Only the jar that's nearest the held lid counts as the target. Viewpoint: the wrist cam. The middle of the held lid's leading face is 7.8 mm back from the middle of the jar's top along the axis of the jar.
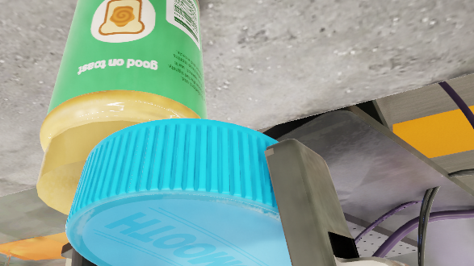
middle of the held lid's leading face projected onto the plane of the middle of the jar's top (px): [192, 166]
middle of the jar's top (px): [123, 197]
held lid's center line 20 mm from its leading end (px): [190, 250]
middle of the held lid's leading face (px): [193, 187]
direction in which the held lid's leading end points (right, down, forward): [0.07, -0.71, 0.70]
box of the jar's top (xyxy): [37, 158, 205, 224]
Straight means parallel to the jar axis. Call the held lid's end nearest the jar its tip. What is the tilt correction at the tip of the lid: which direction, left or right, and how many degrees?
Left, 6°
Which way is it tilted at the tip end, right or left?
right
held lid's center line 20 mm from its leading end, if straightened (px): [196, 252]
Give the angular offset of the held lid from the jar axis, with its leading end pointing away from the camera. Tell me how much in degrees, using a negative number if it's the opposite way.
5
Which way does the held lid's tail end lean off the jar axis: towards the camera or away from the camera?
towards
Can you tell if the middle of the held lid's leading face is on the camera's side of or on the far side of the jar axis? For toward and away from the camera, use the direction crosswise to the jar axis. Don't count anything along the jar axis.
camera's side
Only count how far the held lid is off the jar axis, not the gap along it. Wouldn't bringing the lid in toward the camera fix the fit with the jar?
No
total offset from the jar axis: 37.5 mm
